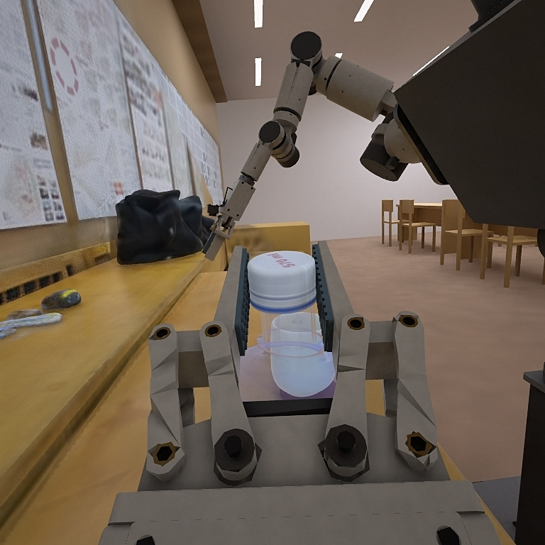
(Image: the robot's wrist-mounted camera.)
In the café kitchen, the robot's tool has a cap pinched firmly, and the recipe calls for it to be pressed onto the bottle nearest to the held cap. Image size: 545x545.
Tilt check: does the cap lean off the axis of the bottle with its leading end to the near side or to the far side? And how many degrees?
8 deg to the far side

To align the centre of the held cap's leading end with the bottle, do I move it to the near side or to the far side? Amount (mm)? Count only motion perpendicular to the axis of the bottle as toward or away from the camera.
2.9 mm to the near side

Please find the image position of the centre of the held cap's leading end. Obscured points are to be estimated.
(283, 299)

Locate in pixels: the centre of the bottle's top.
(287, 307)

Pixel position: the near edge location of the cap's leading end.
(284, 314)

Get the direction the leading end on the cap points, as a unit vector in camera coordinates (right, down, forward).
[0.07, 0.94, 0.35]

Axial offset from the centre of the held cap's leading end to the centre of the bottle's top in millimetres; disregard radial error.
3.7 mm

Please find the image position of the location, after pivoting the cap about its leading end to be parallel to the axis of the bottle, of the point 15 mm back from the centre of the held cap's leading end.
(281, 270)

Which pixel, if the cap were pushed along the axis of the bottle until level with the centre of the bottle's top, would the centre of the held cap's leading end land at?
(283, 305)
